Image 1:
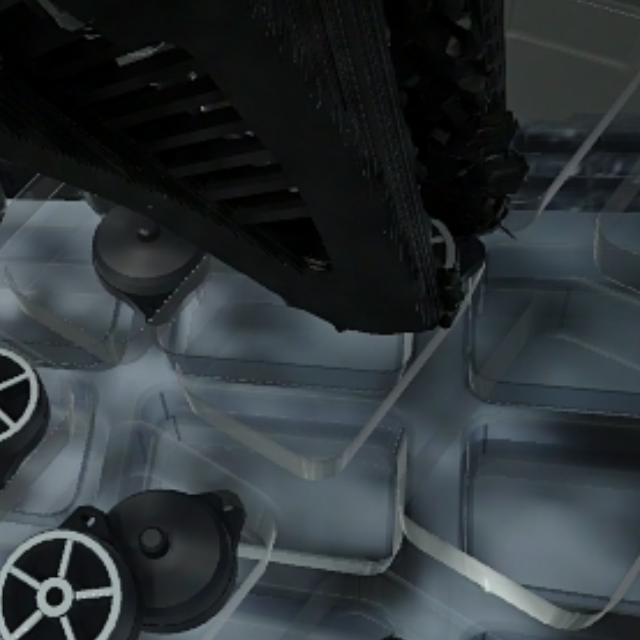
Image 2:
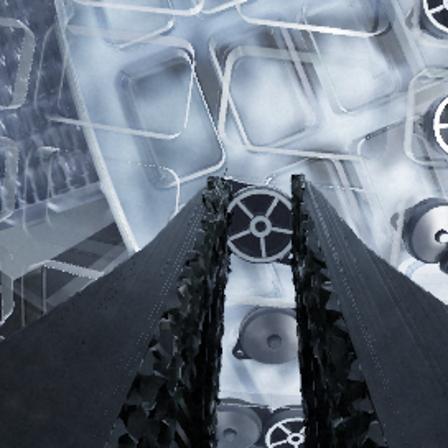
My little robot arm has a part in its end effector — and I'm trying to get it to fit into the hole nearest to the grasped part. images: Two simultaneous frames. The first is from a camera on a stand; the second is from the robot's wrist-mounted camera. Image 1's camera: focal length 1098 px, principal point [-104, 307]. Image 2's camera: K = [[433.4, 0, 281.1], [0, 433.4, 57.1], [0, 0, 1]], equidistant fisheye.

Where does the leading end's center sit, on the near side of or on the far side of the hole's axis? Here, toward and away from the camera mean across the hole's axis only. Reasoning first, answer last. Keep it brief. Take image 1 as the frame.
Image 1: leading end at [379, 277], hole at [328, 311]
Image 2: leading end at [260, 221], hole at [290, 235]
Let g be the gap along the axis, d the offset away from image 1's camera, and s the offset to the right in image 1
s ≈ 6.3 mm
In image 1 it looks 5.0 mm out along the axis: 0.56 g + 0.83 d - 0.03 s = 5.0
In image 2 it looks -5.8 mm across the axis (right is positive): -1.0 d - 0.05 s = -5.8
Solving: g = 1.1 mm, d = 5.5 mm
So: far side

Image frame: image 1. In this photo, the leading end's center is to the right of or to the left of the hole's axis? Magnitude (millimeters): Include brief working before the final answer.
Leading end at [379, 277], hole at [328, 311]
Gap along the axis ≈ 1.2 mm
Pushed straight in, it lands at [378, 282]
Its miss has a component of 48.7 px right
Scale that way ≈ 7.73 px/mm
Offset = 48.7 / 7.73 = 6.3 mm
So: right, 6.3 mm

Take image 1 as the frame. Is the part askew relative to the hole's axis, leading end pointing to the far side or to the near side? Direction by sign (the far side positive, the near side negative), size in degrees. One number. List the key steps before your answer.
If it were straight, the part would be seen about 36° from end-on
It's seen about 36° from end-on
Its rear end leans 36 - 36 = 0°
So: 0

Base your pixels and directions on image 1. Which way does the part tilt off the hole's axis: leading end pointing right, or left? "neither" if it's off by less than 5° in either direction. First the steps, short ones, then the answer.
Leading end at [379, 277]
10 mm back along its center line: [386, 233]
If it were straight, that would be at [383, 233]
The difference has a component of 3.1 px right
At about 8.26 px/mm, that's 3.1 / 8.26 = 0.4 mm
Its rear end leans asin(0.4 / 10) = 2° that way, so its leading end points left
So: neither
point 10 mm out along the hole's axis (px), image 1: [329, 269]
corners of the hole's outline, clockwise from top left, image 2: [211, 173], [378, 189], [365, 287], [201, 275]
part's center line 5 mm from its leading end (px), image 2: [260, 225]
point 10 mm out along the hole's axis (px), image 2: [294, 245]
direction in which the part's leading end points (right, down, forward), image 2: [-0.05, 0.21, 0.98]
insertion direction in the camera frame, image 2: [-0.06, 0.17, 0.98]
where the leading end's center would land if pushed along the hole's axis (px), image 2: [260, 220]

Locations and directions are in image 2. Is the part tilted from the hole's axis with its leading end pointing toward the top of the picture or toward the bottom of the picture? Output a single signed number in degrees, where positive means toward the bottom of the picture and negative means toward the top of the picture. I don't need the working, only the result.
2
